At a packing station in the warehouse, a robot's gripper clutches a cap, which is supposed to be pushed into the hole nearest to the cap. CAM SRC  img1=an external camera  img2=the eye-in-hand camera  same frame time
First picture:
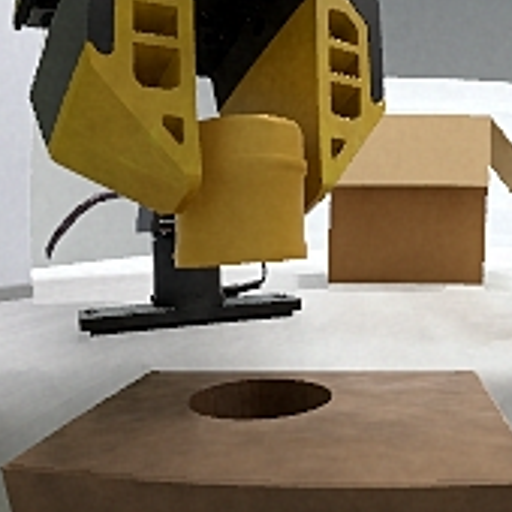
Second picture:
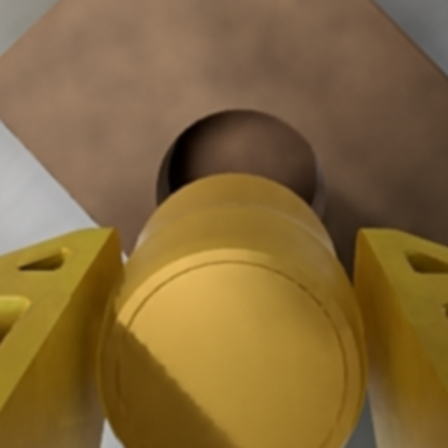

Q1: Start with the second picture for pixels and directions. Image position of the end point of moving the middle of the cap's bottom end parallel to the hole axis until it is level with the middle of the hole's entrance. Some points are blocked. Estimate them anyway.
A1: (239, 222)
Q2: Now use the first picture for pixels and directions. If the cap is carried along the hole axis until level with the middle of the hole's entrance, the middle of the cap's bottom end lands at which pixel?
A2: (247, 392)
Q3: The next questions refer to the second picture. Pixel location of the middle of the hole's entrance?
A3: (240, 193)
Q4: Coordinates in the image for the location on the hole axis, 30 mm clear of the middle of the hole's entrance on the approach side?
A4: (236, 230)
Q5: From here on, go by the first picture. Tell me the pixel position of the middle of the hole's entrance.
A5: (259, 396)
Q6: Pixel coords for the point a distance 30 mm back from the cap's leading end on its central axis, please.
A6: (239, 143)
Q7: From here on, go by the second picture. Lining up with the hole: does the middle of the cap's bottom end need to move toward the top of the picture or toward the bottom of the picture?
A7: up
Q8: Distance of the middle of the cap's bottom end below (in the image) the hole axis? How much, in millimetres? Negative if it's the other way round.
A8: 6.2
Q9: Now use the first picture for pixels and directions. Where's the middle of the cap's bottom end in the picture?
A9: (241, 262)
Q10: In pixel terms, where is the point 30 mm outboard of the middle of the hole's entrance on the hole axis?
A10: (254, 276)
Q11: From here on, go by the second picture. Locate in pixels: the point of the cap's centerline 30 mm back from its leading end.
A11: (231, 360)
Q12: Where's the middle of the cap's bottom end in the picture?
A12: (234, 273)
